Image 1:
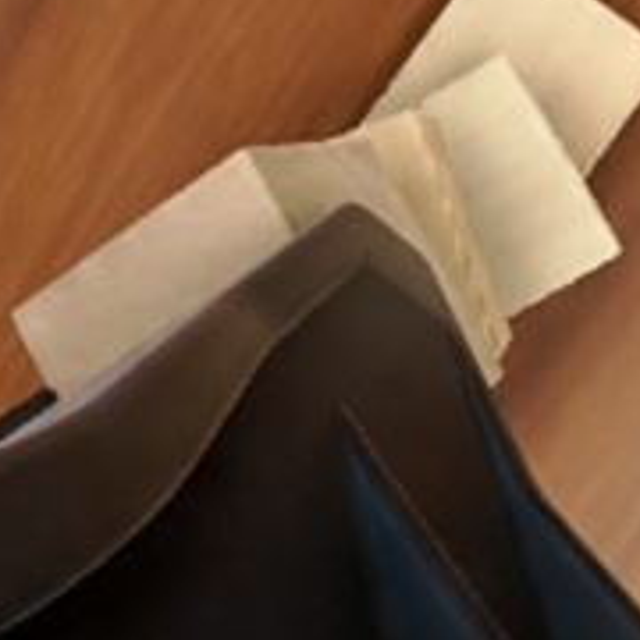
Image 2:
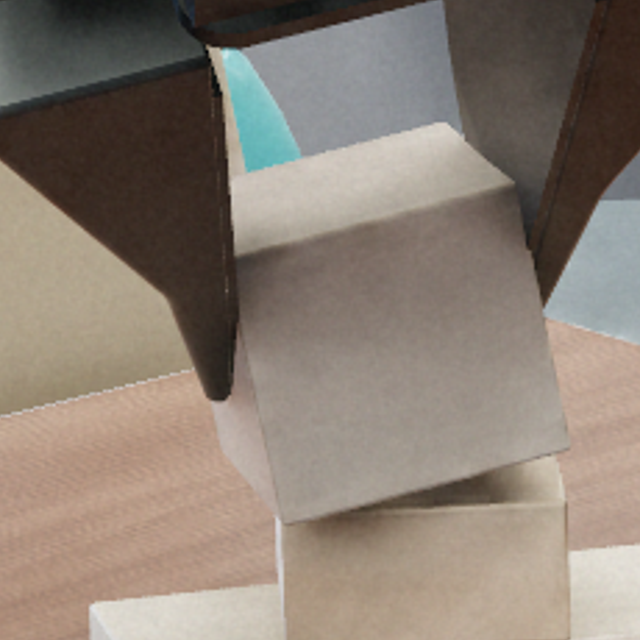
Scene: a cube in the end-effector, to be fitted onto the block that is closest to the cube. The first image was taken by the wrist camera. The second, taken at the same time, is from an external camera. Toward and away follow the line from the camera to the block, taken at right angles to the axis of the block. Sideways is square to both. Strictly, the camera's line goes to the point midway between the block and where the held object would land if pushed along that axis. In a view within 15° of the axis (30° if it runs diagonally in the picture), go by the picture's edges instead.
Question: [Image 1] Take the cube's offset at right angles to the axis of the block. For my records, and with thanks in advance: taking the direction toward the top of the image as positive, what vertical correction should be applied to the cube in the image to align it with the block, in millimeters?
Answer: +4.1 mm
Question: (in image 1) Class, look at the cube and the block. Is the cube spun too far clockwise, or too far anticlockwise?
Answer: anticlockwise
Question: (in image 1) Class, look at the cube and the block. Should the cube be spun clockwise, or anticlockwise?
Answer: clockwise
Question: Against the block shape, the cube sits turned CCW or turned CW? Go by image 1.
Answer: CCW
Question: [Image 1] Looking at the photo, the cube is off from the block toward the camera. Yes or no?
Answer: No
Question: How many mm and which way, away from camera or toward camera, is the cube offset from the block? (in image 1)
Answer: 2.7 mm away from the camera.
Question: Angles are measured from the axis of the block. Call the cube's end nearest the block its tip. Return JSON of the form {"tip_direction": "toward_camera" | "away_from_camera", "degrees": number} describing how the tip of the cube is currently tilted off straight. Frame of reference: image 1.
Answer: {"tip_direction": "toward_camera", "degrees": 9}
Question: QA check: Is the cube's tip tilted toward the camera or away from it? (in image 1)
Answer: The tip is tilted 9° toward the camera.
